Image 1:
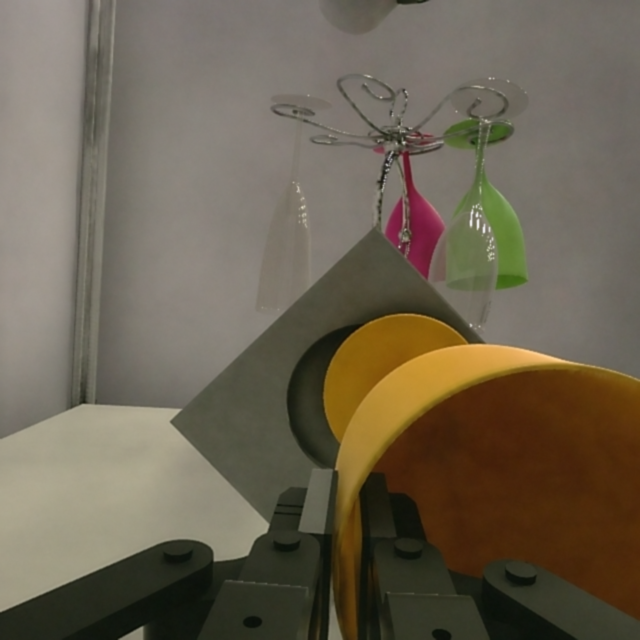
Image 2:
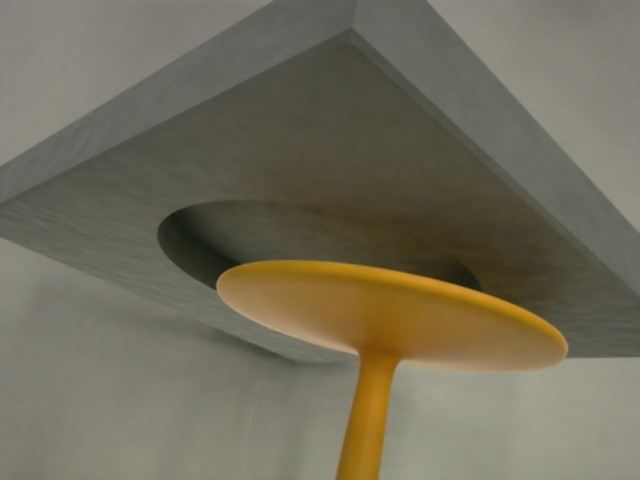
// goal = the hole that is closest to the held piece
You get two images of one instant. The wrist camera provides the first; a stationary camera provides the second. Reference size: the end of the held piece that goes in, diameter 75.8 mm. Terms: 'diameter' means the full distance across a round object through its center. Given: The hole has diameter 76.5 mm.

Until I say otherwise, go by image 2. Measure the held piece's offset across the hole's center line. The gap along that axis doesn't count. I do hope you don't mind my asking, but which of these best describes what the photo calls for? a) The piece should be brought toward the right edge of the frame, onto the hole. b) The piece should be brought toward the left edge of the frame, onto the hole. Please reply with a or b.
b
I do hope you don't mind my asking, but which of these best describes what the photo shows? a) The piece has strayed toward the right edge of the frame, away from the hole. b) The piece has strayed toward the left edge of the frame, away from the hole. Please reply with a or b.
a
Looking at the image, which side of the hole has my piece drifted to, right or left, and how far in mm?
Right, 17.2 mm
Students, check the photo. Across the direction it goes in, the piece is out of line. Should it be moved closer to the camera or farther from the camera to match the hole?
Farther
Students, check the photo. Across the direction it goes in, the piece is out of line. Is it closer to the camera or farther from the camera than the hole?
Closer
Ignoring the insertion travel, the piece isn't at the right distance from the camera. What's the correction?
Move it farther from the camera.
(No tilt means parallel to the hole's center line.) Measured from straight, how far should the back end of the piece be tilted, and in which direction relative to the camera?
3.7°, toward the camera
